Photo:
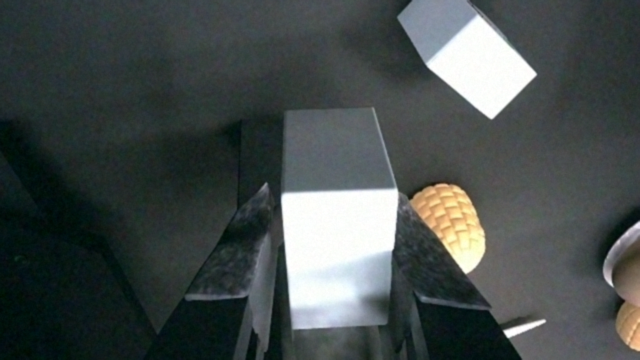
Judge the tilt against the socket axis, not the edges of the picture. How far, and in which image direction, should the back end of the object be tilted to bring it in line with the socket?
5° to the right

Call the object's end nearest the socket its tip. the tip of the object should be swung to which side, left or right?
left

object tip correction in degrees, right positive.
-5

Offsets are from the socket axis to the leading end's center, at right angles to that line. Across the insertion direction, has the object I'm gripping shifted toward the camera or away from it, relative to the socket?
It has shifted toward the camera.

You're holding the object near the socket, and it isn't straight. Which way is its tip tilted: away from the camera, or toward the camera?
toward

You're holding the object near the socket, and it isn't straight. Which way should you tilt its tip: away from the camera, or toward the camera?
away

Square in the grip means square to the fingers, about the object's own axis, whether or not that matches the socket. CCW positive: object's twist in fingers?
+3°

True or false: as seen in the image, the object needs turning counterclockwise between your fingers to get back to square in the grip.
False

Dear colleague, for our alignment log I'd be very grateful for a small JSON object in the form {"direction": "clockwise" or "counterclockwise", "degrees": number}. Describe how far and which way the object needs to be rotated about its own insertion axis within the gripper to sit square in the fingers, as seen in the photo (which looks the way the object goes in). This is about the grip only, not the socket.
{"direction": "clockwise", "degrees": 3}

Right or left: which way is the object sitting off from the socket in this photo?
left

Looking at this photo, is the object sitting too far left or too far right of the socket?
It's sitting too far left.

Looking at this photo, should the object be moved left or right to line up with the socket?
It should be moved right.

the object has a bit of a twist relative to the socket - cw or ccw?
cw

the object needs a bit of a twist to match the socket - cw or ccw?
ccw
